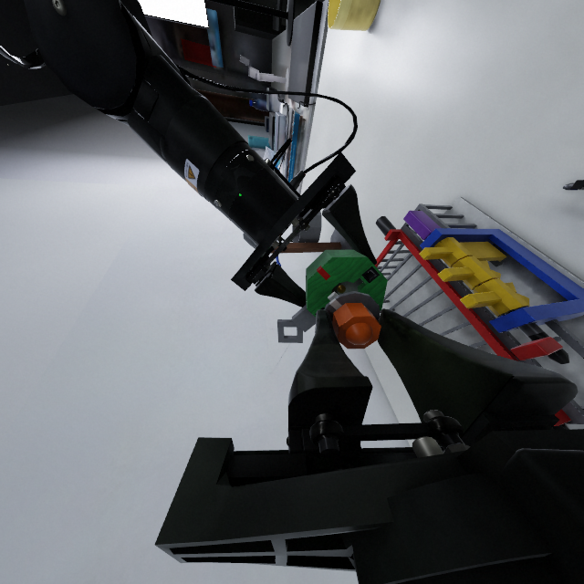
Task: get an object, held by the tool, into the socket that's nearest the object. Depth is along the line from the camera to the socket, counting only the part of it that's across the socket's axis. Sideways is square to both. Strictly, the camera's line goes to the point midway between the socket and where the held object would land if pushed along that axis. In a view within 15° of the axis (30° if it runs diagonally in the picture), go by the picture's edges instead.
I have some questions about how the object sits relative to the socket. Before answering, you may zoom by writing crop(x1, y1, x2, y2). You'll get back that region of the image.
crop(280, 250, 380, 350)
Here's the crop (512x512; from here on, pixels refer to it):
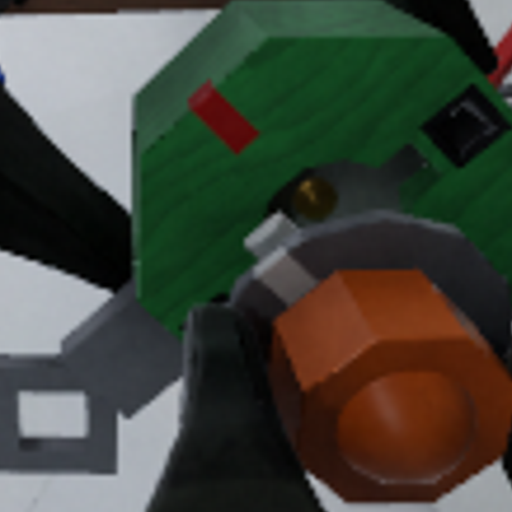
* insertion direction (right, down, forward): [0.04, -0.37, 0.93]
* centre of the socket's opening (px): [336, 232]
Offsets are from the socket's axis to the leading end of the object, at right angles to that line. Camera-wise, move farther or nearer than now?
Nearer
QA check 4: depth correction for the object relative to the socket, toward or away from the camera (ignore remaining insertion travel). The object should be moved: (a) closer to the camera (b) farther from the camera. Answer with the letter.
a
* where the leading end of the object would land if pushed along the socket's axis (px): [312, 254]
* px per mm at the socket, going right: 6.2
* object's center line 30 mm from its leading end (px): [400, 416]
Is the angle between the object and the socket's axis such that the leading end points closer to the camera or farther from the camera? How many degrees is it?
closer, 5°
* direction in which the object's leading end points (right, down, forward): [0.00, -0.44, 0.90]
